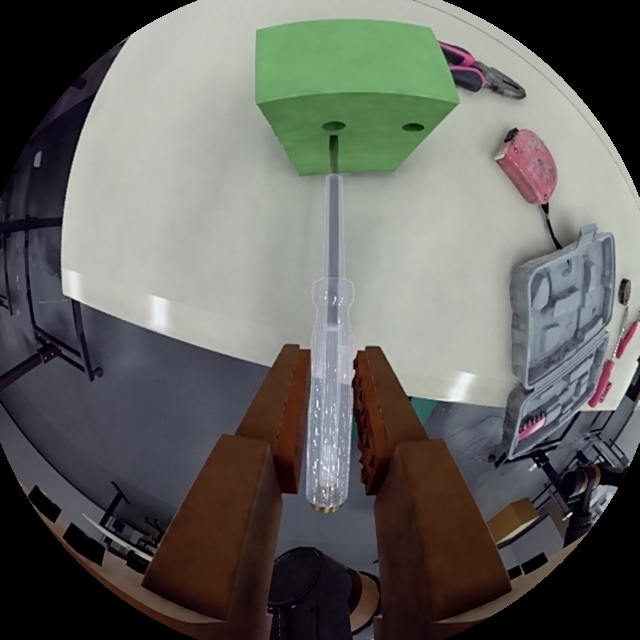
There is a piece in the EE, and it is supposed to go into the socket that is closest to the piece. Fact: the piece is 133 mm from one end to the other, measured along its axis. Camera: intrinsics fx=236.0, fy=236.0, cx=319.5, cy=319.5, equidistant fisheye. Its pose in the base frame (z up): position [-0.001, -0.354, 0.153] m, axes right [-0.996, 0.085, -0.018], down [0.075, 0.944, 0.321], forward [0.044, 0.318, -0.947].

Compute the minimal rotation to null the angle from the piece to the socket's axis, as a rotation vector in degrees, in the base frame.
[-23, 0, 6]

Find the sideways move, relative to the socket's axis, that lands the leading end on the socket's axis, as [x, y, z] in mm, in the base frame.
[0.1, 0.0, 5.0]

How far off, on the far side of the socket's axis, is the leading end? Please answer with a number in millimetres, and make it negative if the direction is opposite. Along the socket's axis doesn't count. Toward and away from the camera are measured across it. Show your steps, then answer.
Leading end at x=333, y=135, socket at x=333, y=126
Gap along the axis ≈ 1.7 mm
Pushed straight in, it lands at x=333, y=131
Its miss has a component of 5.5 px further from the camera
Scale that way ≈ 1.1 px/mm
Offset = 5.5 / 1.1 = 5.0 mm
=> +5.0

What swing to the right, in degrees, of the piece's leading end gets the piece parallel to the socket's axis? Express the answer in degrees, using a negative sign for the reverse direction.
-4

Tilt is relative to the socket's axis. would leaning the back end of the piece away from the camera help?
yes

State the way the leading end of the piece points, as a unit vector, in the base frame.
[-0.10, -0.92, -0.39]

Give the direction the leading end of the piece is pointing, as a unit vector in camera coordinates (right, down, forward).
[0.02, -1.00, 0.07]

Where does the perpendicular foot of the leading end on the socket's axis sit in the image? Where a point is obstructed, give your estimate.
x=334, y=129
